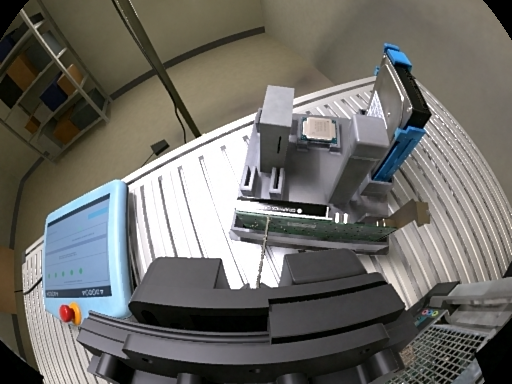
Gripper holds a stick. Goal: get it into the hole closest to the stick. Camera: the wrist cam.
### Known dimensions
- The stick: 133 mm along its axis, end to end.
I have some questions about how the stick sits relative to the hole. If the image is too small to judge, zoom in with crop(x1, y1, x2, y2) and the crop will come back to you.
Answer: crop(130, 50, 380, 300)
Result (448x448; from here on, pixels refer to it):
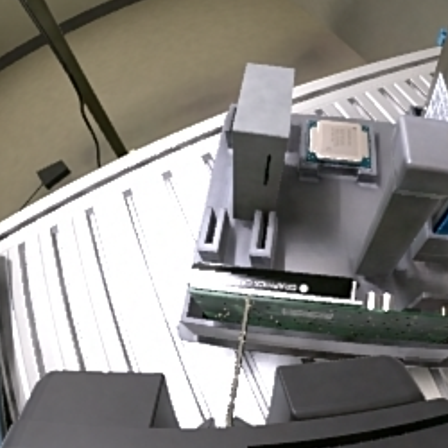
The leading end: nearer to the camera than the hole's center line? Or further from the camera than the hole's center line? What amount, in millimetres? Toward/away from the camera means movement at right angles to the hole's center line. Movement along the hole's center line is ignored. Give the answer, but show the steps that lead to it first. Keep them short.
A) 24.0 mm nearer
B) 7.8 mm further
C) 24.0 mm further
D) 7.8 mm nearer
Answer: Leading end at (247, 305), hole at (266, 171)
Gap along the axis ≈ 86.2 mm
Pushed straight in, it lands at (268, 163)
Its miss has a component of 7.8 px nearer to the camera
Scale that way ≈ 1.0 px/mm
Offset = 7.8 / 1.0 = 7.8 mm
So: D
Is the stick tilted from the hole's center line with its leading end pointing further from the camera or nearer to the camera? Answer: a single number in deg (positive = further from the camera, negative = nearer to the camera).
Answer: 5
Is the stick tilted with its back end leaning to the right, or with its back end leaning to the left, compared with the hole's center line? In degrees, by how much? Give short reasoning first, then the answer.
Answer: Leading end at (247, 305)
50 mm back along its center line: (231, 407)
If it were straight, that would be at (231, 407)
The difference has a component of 0.2 px to the right
At about 2.2 px/mm, that's 0.2 / 2.2 = 0.1 mm
Its back end leans asin(0.1 / 50) = 0° that way
So: 0 deg
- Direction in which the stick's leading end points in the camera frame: [0.17, -0.87, 0.46]
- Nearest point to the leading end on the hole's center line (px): (246, 309)
